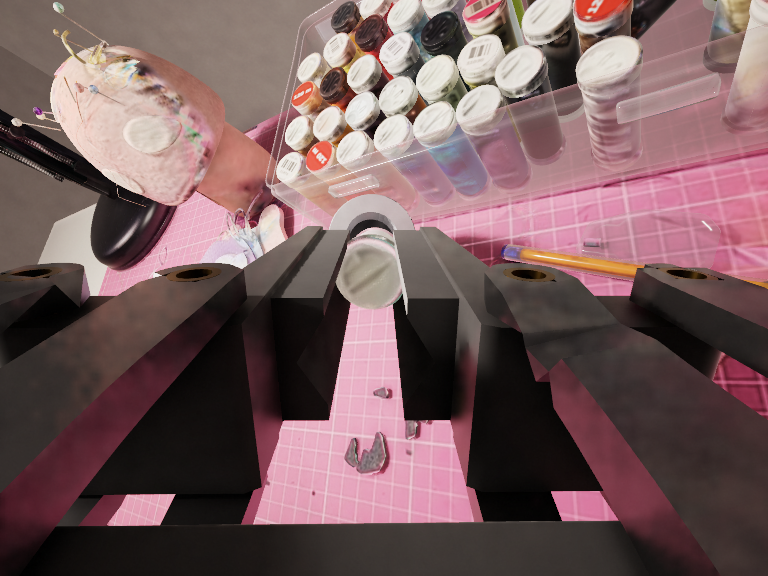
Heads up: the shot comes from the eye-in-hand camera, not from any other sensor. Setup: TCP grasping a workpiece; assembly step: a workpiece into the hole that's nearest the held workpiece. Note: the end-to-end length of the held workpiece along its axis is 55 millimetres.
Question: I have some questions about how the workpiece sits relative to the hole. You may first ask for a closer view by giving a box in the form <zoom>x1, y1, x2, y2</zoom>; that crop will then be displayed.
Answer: <zoom>300, 170, 460, 330</zoom>
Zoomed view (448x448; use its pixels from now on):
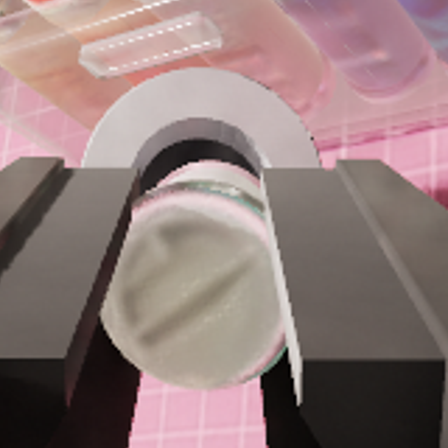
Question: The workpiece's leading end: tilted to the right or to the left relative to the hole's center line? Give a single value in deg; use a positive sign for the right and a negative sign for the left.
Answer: 3
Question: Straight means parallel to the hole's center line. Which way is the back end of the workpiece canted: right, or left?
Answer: It's canted left.
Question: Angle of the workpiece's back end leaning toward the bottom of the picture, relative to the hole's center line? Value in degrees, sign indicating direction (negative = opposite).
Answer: 6
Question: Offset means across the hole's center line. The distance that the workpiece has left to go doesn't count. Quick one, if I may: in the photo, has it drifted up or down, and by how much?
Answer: Down, 5.7 mm
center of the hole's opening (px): (202,192)
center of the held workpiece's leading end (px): (213,230)
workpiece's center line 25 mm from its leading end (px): (206,245)
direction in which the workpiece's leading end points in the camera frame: [0.01, -0.16, 0.99]
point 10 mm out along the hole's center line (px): (203,186)
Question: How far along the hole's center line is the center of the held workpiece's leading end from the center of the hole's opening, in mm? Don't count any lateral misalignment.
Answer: Hard to tell when looking along the axis: roughly 0 to 11 mm. A look from the side would settle it.
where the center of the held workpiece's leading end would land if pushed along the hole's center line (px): (212,231)
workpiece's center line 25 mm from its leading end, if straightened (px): (217,222)
